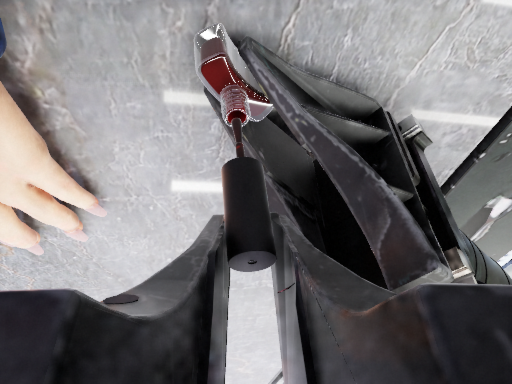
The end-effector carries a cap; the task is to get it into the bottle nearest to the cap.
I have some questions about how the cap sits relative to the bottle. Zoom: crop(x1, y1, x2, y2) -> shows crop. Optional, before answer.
crop(180, 70, 290, 180)
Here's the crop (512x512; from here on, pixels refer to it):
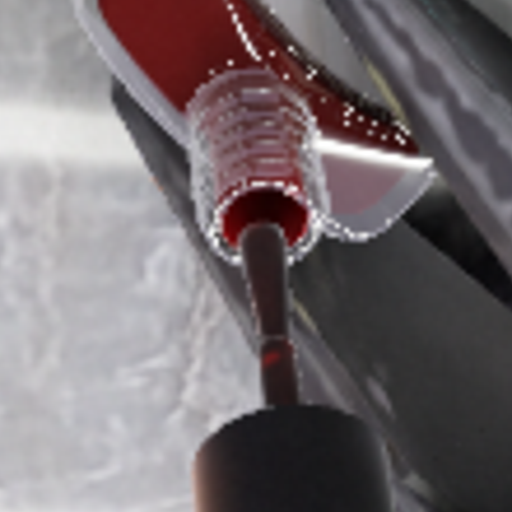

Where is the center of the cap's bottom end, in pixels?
[261, 233]

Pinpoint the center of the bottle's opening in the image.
[264, 222]

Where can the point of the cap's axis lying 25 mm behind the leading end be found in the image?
[287, 467]

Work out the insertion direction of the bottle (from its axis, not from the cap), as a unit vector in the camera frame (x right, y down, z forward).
[-0.10, -0.78, 0.62]

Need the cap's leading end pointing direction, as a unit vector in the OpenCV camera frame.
[-0.11, -0.81, 0.57]

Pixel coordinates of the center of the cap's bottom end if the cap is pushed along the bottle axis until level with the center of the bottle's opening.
[256, 180]

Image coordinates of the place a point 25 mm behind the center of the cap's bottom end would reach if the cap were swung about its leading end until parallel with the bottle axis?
[285, 455]

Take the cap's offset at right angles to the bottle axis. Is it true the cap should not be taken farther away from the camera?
No

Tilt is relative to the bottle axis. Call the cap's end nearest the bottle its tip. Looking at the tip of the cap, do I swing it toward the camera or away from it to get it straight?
Away
